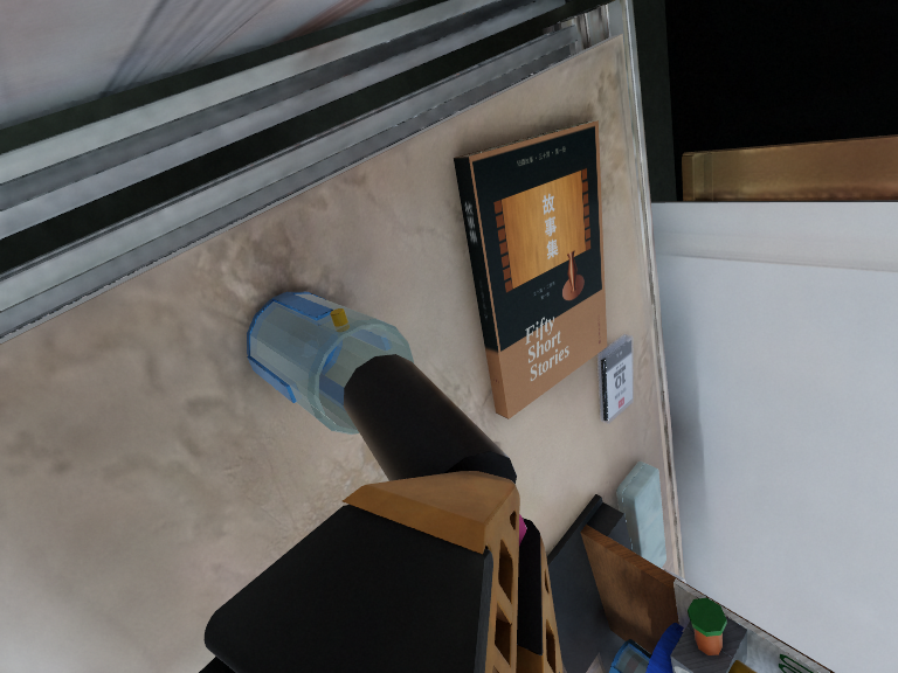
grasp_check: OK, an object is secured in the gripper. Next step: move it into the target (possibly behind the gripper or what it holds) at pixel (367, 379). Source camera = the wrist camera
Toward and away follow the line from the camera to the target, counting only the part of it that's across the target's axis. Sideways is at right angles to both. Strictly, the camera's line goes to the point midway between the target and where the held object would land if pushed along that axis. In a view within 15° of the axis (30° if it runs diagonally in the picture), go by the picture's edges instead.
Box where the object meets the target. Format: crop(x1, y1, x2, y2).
crop(210, 220, 540, 550)
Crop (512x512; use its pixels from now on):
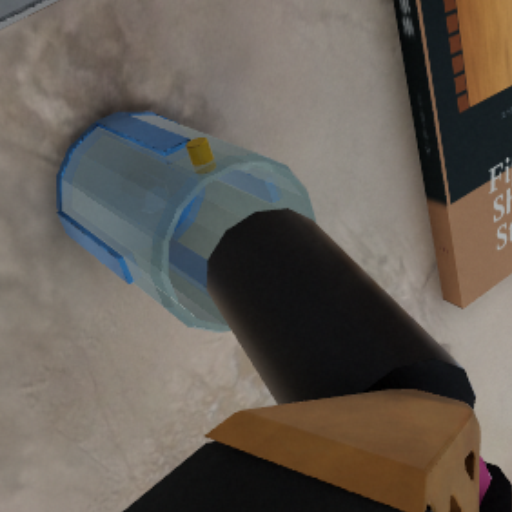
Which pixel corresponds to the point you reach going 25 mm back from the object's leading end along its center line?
(307, 315)
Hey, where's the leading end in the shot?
(267, 265)
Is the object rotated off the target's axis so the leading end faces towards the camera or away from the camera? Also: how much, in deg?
Away, 4°
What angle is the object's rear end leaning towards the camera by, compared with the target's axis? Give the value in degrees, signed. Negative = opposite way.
4
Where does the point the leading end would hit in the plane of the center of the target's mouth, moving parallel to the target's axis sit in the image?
(233, 246)
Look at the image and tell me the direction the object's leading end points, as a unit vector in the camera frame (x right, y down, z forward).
[-0.48, -0.37, 0.80]
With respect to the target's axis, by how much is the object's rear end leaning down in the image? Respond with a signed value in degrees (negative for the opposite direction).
12
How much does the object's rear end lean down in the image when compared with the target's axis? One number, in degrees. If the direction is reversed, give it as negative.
12
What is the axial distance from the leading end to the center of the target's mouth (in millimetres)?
17 mm
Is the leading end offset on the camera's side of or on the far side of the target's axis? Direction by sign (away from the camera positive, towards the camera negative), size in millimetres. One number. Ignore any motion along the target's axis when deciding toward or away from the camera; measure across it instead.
-3
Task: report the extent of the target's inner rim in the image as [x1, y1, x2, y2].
[167, 168, 310, 325]
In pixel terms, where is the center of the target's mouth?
(244, 247)
